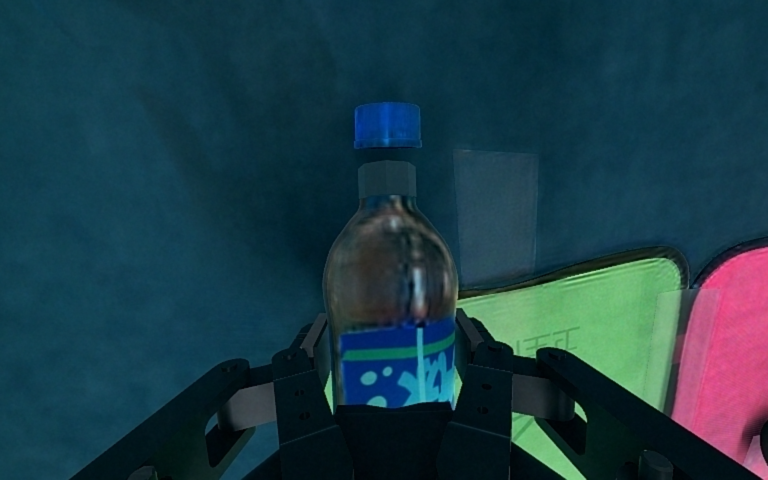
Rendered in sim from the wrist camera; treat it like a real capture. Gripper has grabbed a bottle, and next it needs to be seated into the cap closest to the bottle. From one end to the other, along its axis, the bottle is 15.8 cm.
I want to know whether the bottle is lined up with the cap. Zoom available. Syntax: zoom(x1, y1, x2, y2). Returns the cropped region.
zoom(260, 120, 520, 380)
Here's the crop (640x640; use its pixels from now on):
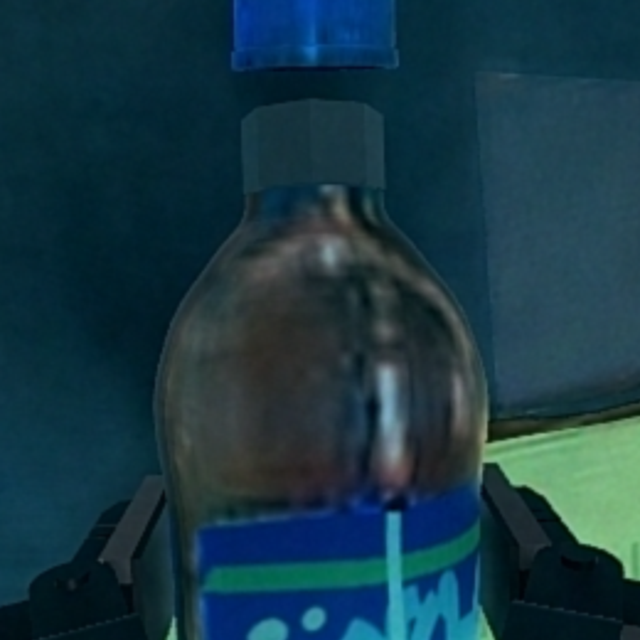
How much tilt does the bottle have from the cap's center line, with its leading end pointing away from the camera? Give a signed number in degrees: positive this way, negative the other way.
15
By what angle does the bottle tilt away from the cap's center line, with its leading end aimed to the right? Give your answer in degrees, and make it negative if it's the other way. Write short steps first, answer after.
Leading end at (311, 118)
50 mm back along its center line: (320, 390)
If it were straight, that would be at (316, 373)
The difference has a component of 4.3 px to the right
At about 5.2 px/mm, that's 4.3 / 5.2 = 0.8 mm
Its back end leans asin(0.8 / 50) = 1° that way, so its leading end points to the left
So: -1
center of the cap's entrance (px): (314, 68)
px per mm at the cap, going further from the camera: 0.2
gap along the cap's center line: 8.9 mm
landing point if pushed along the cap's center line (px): (310, 67)
